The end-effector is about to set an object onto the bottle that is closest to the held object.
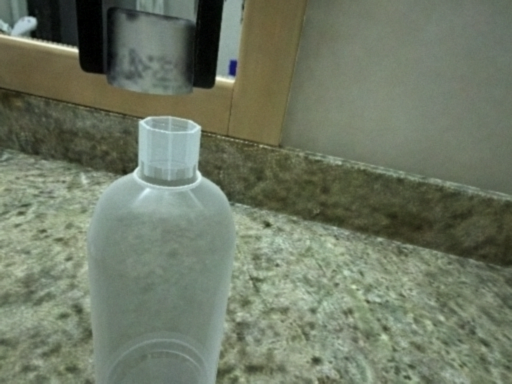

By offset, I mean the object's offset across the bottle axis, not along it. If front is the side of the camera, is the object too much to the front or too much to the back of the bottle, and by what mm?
Too much to the front, 7.2 mm.
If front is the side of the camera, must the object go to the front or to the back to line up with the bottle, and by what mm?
To the back, 7.2 mm.
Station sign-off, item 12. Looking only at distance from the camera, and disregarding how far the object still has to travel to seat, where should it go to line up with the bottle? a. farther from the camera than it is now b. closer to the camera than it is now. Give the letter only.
a
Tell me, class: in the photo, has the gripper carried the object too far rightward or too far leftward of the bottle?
It has carried it too far leftward.
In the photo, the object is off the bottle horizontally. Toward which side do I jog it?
The right side
